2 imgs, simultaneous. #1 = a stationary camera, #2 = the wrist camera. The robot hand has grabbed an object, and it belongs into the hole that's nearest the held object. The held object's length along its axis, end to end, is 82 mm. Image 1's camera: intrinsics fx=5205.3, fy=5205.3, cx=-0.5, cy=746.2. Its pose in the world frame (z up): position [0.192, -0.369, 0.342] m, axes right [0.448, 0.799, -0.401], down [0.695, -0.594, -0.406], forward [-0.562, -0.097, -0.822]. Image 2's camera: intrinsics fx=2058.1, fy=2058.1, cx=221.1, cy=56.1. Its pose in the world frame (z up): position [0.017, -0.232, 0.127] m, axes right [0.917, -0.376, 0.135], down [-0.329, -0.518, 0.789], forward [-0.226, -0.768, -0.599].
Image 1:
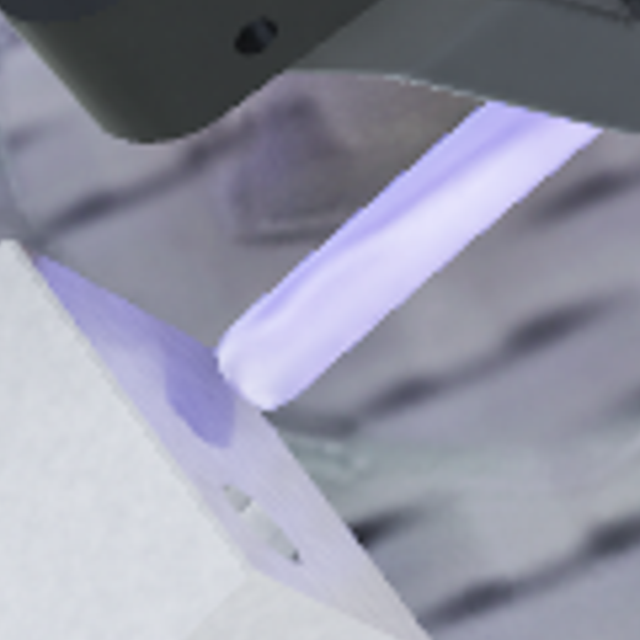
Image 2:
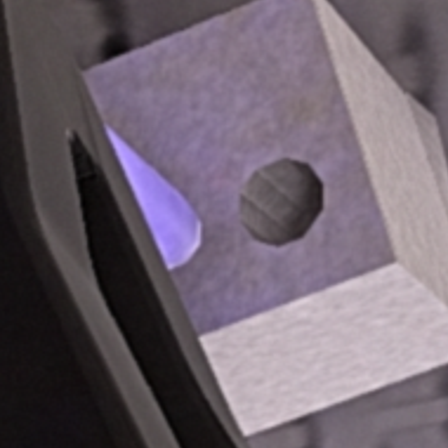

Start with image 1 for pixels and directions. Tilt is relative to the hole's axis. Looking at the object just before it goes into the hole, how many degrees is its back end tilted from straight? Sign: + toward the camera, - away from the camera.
-4°

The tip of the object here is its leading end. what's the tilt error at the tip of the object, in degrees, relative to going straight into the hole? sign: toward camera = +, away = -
+4°

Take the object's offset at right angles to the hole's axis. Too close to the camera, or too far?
Too far.

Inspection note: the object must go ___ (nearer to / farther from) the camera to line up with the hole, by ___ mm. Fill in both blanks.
Nearer to, 3.9 mm
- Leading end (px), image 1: (233, 386)
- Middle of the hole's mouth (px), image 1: (261, 523)
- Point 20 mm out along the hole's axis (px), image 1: (455, 332)
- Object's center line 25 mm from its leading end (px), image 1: (497, 167)
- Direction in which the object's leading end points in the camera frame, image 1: [-0.75, 0.62, 0.21]
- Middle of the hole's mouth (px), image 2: (281, 201)
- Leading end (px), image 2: (172, 240)
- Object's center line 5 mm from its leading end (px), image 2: (151, 220)
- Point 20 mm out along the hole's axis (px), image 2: (204, 137)
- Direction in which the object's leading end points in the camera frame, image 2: [0.33, 0.42, 0.84]
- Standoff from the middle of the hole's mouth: 4.8 mm
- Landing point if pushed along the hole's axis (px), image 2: (191, 253)
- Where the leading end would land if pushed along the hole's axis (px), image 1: (188, 432)

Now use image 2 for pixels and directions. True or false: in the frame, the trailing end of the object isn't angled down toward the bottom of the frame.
True

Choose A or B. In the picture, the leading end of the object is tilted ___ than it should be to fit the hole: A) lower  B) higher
A
